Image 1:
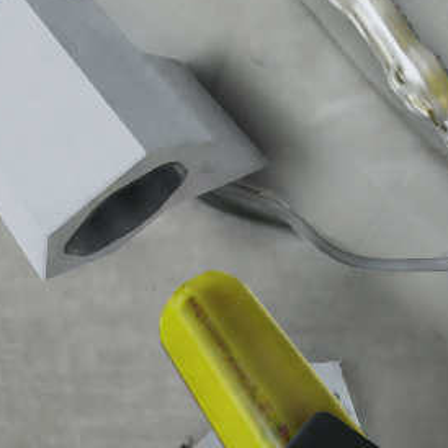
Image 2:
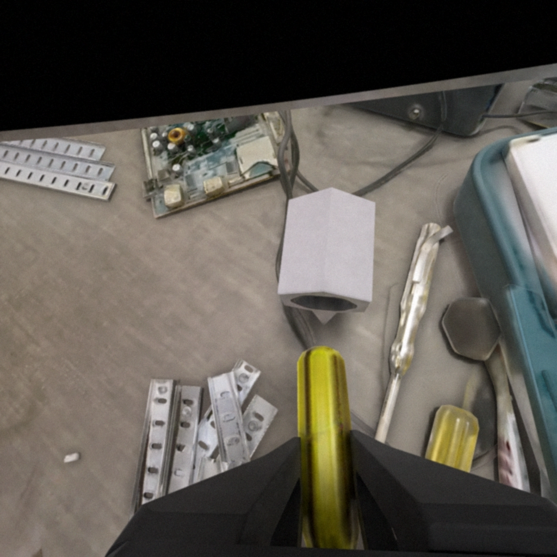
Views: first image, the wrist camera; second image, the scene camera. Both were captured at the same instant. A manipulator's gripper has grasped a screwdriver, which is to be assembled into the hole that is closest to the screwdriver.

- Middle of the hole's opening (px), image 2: (323, 303)

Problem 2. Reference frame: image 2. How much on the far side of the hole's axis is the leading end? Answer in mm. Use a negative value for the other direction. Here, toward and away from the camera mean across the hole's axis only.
-0.7

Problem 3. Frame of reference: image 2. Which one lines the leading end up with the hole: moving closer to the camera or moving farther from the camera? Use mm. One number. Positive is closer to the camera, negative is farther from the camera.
-0.7
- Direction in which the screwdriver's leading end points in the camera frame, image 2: [-0.01, -0.88, 0.47]
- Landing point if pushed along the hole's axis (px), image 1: (126, 211)
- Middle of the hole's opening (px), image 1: (129, 210)
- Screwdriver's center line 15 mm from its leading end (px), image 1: (234, 356)
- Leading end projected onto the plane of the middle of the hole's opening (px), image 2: (323, 303)
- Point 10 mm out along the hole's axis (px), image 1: (158, 249)
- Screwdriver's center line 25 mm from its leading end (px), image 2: (323, 412)

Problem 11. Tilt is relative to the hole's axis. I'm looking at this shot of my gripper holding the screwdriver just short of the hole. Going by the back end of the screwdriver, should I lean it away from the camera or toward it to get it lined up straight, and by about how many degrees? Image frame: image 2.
Away from the camera, 11°

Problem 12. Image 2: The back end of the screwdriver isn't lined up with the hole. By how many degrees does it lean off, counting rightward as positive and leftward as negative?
+8°

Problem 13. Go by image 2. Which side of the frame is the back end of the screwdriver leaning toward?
Right
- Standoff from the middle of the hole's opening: 19.4 mm
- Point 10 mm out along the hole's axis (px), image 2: (321, 326)
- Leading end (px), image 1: (185, 290)
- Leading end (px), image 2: (319, 348)

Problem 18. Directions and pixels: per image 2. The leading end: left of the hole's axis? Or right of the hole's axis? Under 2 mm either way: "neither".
neither
